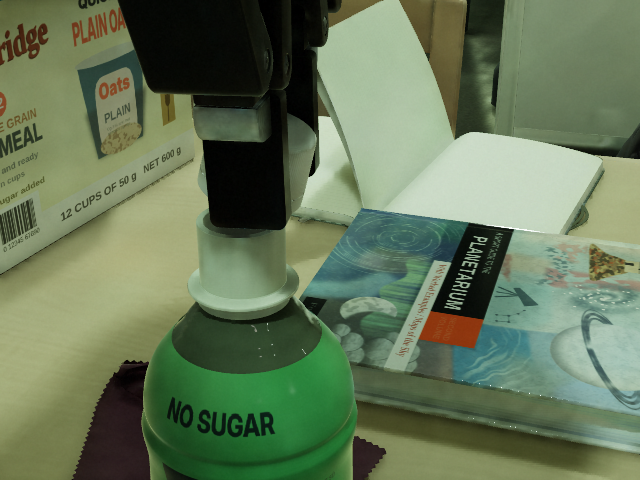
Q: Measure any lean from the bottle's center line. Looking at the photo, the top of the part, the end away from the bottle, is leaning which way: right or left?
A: right
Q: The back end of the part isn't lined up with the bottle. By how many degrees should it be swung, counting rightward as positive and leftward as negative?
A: -14°
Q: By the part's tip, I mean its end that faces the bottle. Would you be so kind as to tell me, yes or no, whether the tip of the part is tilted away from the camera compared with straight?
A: Yes
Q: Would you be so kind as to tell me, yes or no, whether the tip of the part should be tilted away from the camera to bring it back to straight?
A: No
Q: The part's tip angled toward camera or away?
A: away
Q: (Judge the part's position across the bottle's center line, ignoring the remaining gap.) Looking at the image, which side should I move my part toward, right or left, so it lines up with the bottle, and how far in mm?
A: Left, 3.0 mm
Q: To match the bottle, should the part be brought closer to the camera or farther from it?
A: Closer
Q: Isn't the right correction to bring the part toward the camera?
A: Yes
